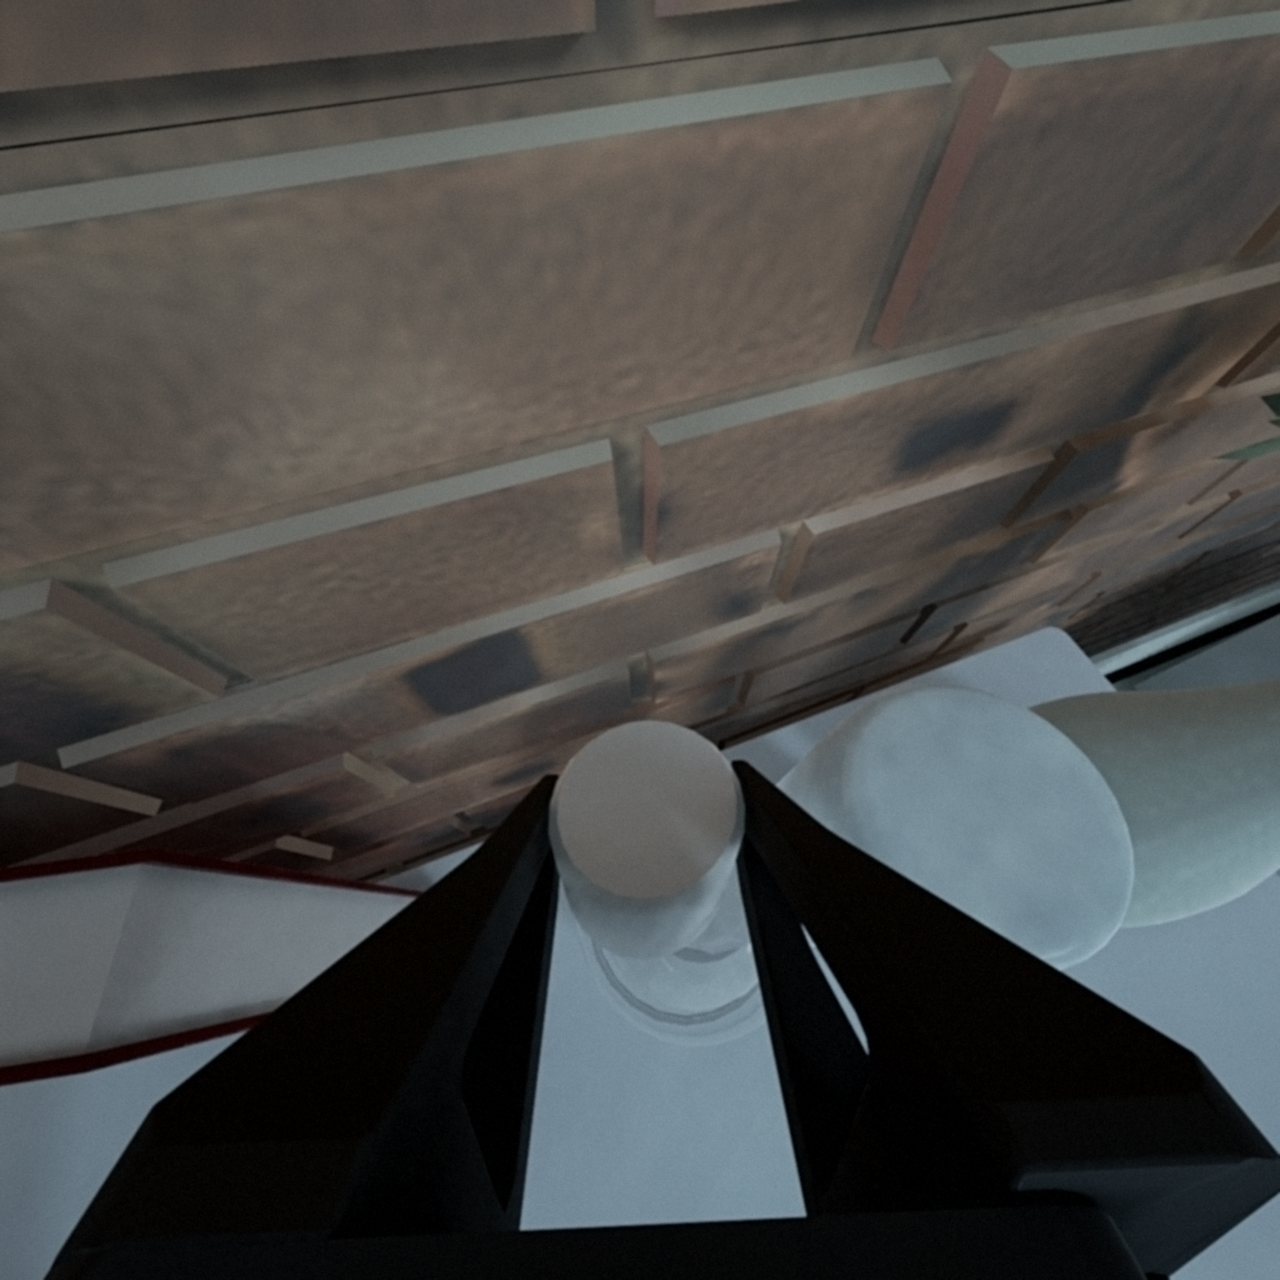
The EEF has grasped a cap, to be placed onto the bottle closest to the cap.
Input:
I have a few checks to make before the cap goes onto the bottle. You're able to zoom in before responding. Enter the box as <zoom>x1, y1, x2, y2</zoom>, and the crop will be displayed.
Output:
<zoom>420, 680, 830, 1090</zoom>
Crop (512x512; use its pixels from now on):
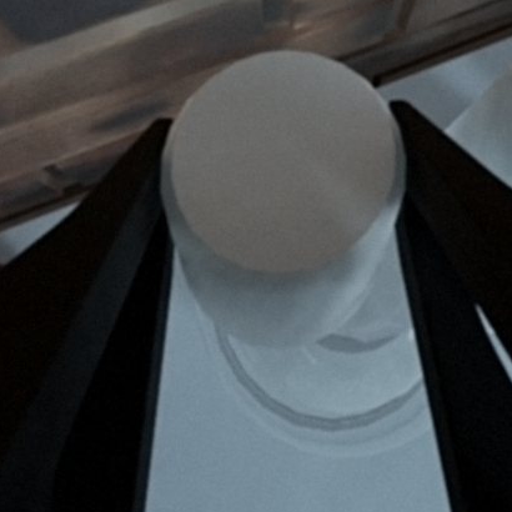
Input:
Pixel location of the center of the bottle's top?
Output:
(363, 245)
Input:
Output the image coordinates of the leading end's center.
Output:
(282, 226)
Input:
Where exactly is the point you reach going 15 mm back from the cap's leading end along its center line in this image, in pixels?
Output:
(282, 191)
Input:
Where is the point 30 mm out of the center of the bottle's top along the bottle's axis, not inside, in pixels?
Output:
(386, 229)
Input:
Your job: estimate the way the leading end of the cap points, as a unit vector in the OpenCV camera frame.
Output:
[0.00, 0.68, 0.73]
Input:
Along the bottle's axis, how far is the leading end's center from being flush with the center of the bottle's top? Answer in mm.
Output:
Unclear when looking along the axis: about 7 to 22 mm. A look from the side would help.
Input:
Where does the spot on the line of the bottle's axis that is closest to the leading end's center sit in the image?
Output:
(373, 238)
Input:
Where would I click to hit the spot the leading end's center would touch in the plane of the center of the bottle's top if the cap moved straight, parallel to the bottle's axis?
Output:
(282, 234)
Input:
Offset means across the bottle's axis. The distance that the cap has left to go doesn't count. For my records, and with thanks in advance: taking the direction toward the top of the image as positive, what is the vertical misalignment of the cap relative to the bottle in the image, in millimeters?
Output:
+1.9 mm
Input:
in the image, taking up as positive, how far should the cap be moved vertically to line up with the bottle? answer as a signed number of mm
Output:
-1.9 mm
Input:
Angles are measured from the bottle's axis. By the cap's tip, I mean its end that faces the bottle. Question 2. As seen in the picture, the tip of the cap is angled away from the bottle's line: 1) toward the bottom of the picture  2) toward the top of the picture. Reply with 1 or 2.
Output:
1
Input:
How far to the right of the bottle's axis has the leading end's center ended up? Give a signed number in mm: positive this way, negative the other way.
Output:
-15.9
